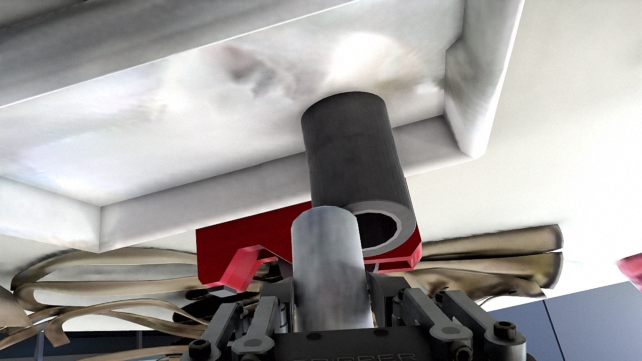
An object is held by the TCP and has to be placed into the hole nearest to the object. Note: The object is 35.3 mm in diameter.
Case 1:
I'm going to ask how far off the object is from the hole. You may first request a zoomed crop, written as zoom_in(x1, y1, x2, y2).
zoom_in(170, 121, 410, 361)
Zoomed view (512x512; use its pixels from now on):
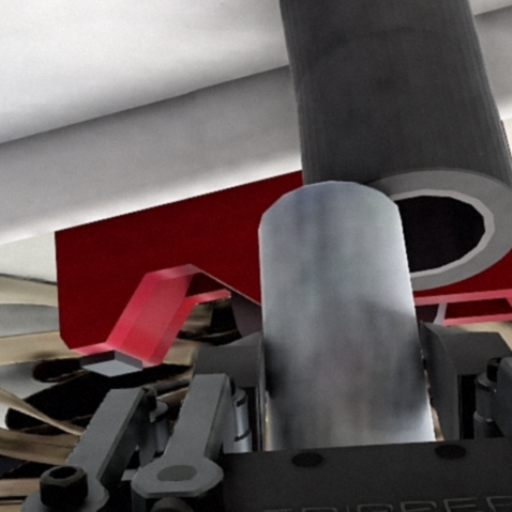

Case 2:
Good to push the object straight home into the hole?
Not yet. Shift the object 22 mm right and 18 mm away from the camera. Then push it straight in.

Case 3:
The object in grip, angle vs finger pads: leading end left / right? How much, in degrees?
Left, 1°
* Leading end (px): [329, 217]
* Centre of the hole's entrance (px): [417, 236]
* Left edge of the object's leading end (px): [261, 226]
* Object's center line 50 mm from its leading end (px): [348, 406]
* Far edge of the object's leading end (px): [336, 252]
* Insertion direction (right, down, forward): [-0.08, -0.76, 0.64]
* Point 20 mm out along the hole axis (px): [428, 301]
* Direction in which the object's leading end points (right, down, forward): [-0.08, -0.78, 0.62]
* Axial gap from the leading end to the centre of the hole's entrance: 2 mm
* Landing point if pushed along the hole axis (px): [328, 209]
